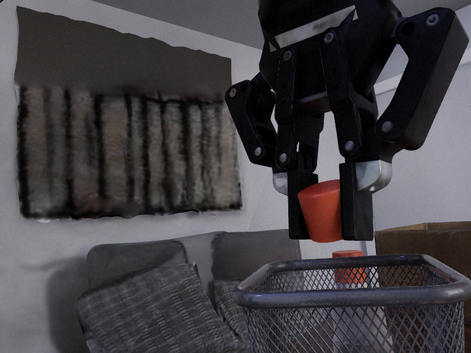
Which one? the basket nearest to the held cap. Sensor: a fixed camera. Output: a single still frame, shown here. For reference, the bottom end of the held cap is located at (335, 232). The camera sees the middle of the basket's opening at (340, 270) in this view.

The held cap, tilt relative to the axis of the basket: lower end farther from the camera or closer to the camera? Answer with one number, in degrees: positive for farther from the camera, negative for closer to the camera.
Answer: 17

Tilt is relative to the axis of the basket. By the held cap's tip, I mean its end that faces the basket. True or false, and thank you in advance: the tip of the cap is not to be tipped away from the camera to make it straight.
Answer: True

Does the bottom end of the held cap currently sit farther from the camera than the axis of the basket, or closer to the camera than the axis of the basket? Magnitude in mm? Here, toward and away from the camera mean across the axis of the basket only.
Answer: Hard to tell from this view: somewhere between 2.0 mm closer and 12.0 mm farther. I'd look again from closer, or from another side.

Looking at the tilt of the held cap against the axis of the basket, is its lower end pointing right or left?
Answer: Right

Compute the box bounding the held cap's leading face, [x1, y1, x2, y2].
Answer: [310, 221, 360, 243]

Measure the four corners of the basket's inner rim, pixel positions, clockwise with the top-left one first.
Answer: (233, 291), (272, 262), (418, 255), (467, 285)

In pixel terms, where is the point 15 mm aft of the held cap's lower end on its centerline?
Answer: (327, 205)

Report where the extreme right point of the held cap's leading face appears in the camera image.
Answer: (360, 226)

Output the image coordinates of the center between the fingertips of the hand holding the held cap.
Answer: (329, 239)

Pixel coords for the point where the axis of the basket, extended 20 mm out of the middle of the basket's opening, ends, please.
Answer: (336, 232)

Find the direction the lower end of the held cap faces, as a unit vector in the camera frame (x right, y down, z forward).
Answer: [0.31, 0.94, 0.13]

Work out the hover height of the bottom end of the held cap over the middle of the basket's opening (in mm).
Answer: 20.2

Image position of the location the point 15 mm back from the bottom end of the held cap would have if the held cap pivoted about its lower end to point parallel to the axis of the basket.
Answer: (331, 203)

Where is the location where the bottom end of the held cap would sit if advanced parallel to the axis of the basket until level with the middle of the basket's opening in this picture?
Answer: (339, 270)
